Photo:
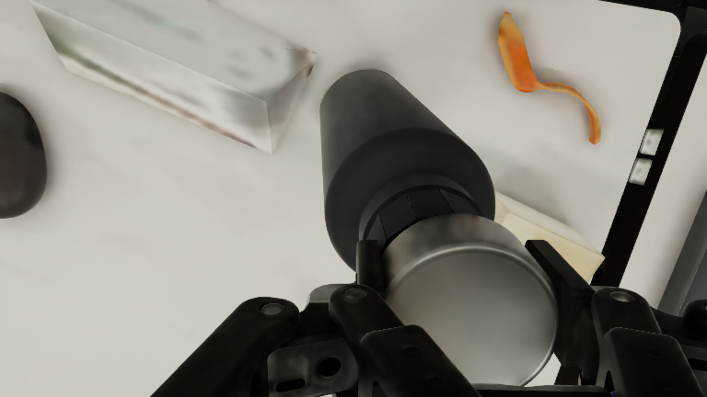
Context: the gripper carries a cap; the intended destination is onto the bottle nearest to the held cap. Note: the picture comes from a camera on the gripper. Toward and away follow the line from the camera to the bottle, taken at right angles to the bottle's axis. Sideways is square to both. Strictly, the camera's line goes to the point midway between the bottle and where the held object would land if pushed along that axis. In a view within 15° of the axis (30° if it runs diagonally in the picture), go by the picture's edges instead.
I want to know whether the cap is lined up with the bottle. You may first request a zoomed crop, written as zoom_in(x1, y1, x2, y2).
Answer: zoom_in(320, 117, 600, 397)
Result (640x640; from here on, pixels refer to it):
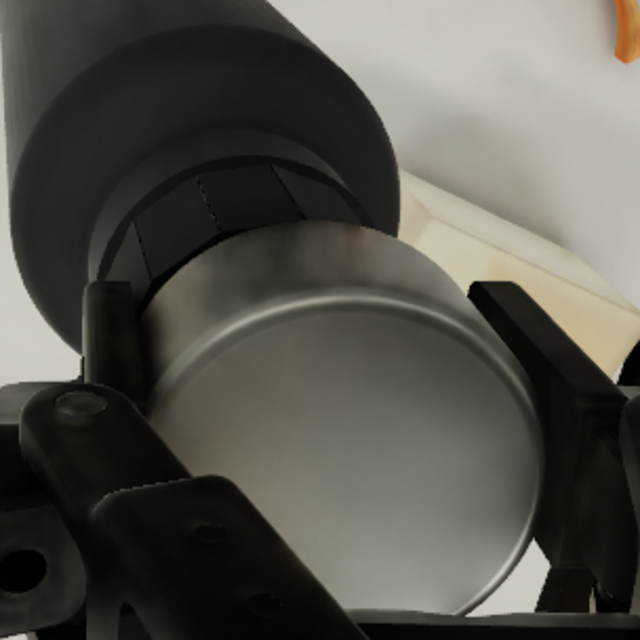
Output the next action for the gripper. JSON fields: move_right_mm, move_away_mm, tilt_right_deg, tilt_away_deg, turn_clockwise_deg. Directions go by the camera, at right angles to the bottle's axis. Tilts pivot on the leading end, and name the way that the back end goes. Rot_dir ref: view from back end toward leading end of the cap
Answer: {"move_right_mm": -1.9, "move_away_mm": -2.6, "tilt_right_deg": 4, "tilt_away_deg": 6, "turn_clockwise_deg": 0}
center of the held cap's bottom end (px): (304, 393)
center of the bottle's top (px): (274, 365)
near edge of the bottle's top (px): (212, 237)
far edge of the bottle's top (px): (331, 481)
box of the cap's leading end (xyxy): [119, 219, 491, 553]
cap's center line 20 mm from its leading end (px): (330, 470)
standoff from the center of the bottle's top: 6 mm
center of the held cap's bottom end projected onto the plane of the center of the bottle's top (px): (294, 373)
